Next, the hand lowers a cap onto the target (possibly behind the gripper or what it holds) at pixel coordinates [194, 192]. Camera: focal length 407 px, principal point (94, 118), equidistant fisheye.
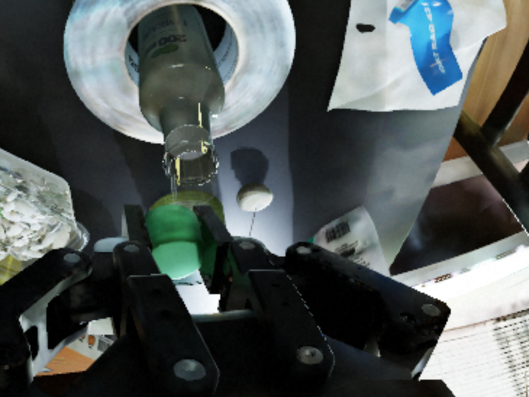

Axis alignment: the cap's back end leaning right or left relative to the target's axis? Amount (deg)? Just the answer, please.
right, 6°
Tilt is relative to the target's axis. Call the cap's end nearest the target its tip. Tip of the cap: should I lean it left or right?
Right.
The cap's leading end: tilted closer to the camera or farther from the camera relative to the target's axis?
farther
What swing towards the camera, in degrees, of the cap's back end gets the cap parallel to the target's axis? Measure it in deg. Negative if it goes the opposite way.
-9
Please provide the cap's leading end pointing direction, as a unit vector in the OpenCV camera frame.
[0.01, -0.48, 0.88]
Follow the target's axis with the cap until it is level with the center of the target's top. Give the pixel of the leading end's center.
(166, 199)
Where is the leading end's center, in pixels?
(167, 227)
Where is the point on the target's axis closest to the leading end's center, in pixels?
(197, 219)
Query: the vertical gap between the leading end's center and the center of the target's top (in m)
0.015 m
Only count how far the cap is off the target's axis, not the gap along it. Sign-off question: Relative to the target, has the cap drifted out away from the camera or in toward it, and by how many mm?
Out away from the camera, 3 mm
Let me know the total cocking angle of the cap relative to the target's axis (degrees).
11°
